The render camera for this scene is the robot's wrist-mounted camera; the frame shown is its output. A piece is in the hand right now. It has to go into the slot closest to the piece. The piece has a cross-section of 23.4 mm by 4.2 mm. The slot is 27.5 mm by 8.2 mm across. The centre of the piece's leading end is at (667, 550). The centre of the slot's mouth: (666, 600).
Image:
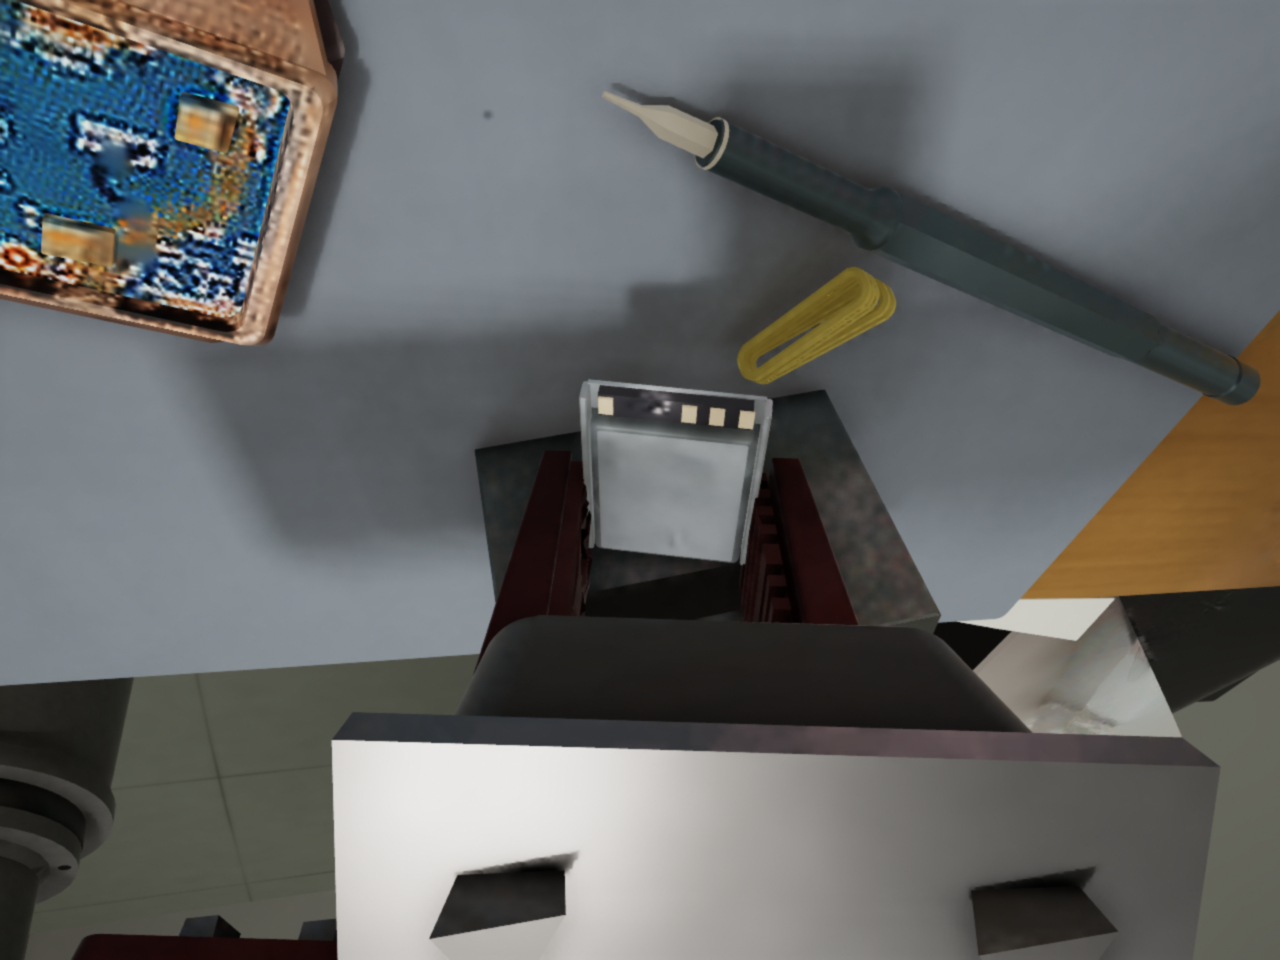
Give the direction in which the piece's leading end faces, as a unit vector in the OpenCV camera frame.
[-0.01, 0.65, 0.76]
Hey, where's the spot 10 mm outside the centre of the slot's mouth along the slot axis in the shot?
(666, 561)
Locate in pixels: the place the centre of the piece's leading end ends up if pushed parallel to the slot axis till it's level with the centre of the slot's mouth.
(666, 579)
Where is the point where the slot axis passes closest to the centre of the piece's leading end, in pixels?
(666, 571)
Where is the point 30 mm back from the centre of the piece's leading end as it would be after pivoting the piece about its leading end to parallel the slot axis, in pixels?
(667, 404)
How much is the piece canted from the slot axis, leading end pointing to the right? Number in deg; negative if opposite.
-2
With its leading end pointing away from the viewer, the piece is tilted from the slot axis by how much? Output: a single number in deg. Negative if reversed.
0
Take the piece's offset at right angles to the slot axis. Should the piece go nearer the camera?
Yes
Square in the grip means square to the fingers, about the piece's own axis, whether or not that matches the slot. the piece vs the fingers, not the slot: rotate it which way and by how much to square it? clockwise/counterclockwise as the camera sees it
counterclockwise, 6°
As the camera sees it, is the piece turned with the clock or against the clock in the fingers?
with
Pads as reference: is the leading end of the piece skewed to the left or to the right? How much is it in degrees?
Right, 1°
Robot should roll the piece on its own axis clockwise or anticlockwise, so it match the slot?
anticlockwise
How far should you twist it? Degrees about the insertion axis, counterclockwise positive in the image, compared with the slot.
+20
